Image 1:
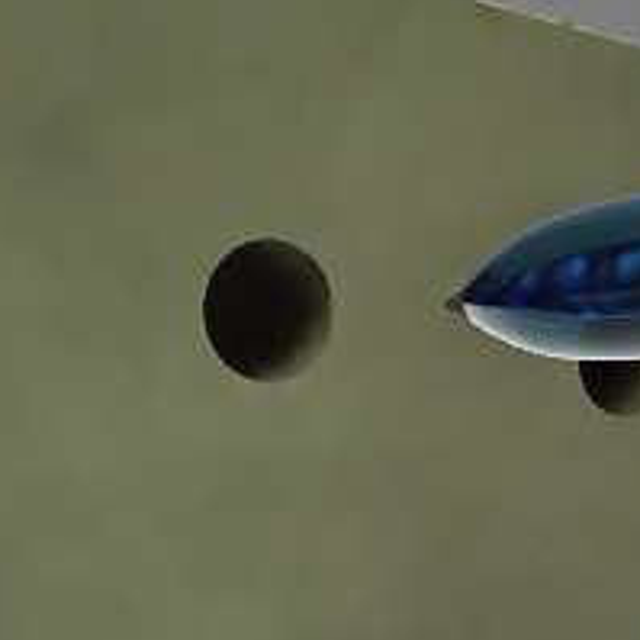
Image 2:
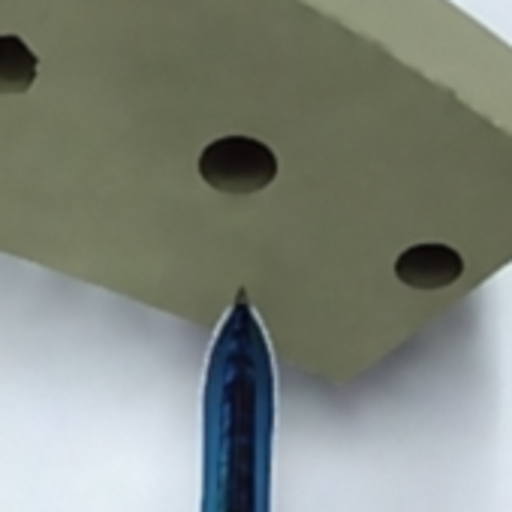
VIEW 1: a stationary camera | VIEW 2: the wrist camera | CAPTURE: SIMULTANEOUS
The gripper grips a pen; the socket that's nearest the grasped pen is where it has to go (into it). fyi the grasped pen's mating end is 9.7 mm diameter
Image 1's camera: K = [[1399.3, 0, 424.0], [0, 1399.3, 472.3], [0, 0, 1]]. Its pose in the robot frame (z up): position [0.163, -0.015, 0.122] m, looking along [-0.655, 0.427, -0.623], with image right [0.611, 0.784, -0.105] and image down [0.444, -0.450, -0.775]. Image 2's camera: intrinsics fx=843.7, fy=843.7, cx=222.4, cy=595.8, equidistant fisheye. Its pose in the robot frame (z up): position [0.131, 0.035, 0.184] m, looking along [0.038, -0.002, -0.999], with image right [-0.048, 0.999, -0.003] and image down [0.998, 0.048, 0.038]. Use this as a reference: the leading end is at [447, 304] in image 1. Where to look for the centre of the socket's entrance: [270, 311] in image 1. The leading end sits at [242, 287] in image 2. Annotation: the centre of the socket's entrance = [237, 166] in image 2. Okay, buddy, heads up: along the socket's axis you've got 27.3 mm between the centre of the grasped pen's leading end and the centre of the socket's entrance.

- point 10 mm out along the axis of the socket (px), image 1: [321, 311]
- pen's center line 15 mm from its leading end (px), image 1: [567, 288]
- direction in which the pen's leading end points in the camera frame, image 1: [-0.50, -0.03, 0.86]
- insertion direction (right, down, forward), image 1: [-0.52, -0.10, 0.85]
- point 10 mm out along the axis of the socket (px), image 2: [235, 205]
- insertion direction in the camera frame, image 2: [0.05, -0.93, 0.36]
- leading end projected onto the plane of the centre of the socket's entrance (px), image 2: [247, 167]
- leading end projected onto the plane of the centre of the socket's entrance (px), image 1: [285, 305]
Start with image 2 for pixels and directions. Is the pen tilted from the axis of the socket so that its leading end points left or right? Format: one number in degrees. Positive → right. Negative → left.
-0.6
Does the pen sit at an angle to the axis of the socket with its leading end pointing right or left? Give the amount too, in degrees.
left, 0.6°
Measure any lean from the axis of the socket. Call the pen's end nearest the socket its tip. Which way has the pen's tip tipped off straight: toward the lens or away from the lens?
Away from the lens, by 4.0°.
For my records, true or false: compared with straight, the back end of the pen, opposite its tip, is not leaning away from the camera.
True
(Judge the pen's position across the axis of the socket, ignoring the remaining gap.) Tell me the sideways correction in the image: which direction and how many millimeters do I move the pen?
Left, 2 mm
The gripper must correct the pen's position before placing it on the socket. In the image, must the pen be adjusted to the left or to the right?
To the left
